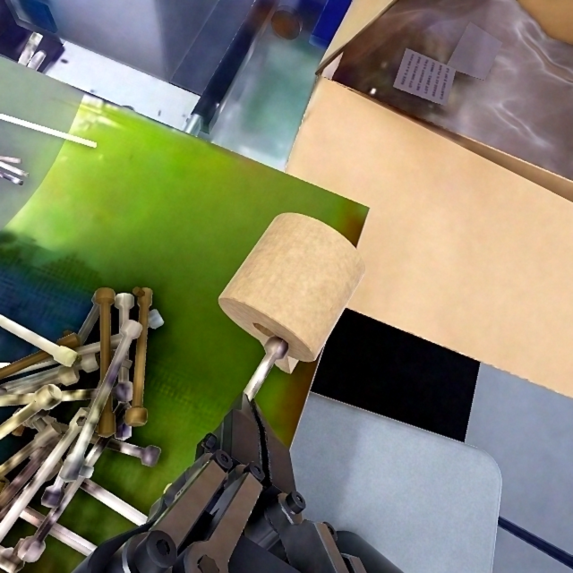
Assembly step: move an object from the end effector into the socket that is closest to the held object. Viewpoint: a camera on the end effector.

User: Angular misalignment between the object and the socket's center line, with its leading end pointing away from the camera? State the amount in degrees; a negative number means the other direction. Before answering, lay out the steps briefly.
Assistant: If it were straight, the object would be seen about 77° from end-on
It's seen about 73° from end-on
Its rear end leans 77 - 73 = 4° toward the camera, so its leading end points away from the camera
Final answer: 4
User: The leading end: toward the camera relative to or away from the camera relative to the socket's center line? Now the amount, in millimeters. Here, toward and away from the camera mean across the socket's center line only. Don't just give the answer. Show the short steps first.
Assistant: Leading end at (280, 340), socket at (265, 331)
Gap along the axis ≈ 0.8 mm
Pushed straight in, it lands at (281, 339)
Its miss has a component of 1.9 px toward the camera
Scale that way ≈ 0.46 px/mm
Offset = 1.9 / 0.46 = 4.1 mm
Final answer: 4.1 mm toward
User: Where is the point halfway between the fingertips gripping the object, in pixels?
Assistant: (243, 394)
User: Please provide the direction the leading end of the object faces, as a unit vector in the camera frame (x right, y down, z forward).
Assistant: [0.49, -0.78, 0.40]
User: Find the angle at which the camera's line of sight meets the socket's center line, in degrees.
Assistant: 77
